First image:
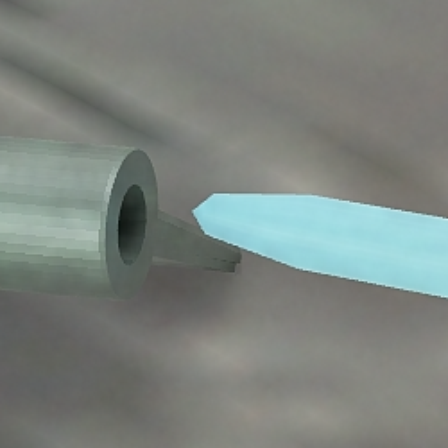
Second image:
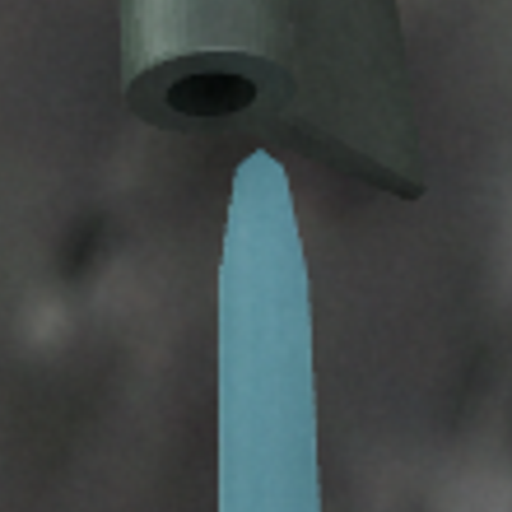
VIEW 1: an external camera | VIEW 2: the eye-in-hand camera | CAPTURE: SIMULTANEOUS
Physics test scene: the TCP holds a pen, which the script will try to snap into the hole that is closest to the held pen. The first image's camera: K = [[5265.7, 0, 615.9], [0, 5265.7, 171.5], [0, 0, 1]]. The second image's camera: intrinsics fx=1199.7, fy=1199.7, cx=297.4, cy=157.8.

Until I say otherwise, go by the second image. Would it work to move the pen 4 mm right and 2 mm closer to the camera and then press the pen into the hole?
Not yet. That move goes the wrong way. Tilt the pen's rear end 3° right and 4° closer to the camera, pivoting on its leading end. Shift the pen 4 mm left and 2 mm closer to the camera. Then push it straight in.
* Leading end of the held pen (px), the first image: (192, 211)
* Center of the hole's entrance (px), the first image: (132, 224)
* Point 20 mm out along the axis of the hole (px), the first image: (308, 240)
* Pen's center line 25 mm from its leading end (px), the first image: (411, 251)
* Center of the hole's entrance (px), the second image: (211, 95)
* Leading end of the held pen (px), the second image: (259, 148)
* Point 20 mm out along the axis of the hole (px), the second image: (226, 294)
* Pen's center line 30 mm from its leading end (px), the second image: (268, 474)
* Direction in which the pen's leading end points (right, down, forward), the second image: [-0.04, -0.93, 0.37]
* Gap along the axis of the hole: 5 mm
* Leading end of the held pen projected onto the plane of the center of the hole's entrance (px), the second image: (254, 99)
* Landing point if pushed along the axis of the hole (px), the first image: (146, 207)
